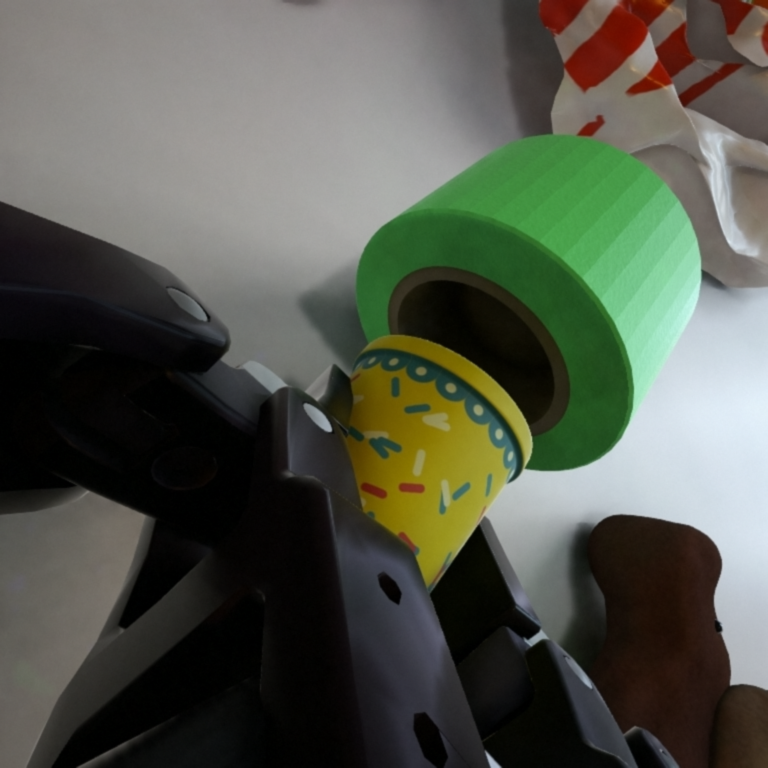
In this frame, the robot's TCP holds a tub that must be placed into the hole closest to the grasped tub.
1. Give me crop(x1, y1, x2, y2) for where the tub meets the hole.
crop(280, 170, 680, 570)
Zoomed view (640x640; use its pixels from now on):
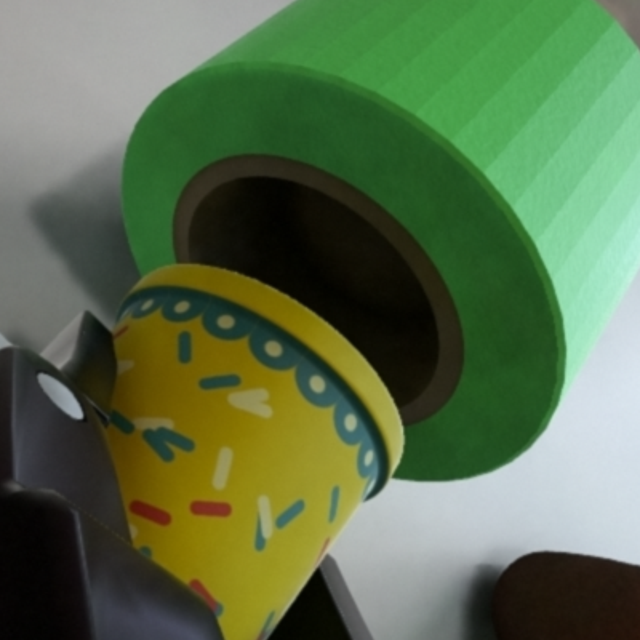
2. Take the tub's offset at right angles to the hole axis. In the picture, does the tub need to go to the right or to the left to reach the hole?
It needs to go to the left.
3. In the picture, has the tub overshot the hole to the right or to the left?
It has overshot to the right.
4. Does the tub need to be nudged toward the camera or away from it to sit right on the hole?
Away from it
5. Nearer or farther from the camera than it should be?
nearer
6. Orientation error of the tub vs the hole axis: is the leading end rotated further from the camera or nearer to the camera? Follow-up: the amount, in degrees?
1° nearer
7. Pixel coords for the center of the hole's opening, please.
[300, 304]
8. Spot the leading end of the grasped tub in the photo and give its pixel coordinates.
[256, 381]
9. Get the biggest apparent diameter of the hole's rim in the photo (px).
293
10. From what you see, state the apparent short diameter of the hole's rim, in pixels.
181
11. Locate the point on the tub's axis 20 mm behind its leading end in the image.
[184, 481]
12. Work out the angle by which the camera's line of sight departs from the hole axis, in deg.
52
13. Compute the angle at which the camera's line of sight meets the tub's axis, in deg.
61
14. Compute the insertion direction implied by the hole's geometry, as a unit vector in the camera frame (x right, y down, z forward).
[0.64, -0.61, 0.47]
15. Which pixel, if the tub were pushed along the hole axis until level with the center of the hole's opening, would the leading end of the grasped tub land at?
[320, 311]
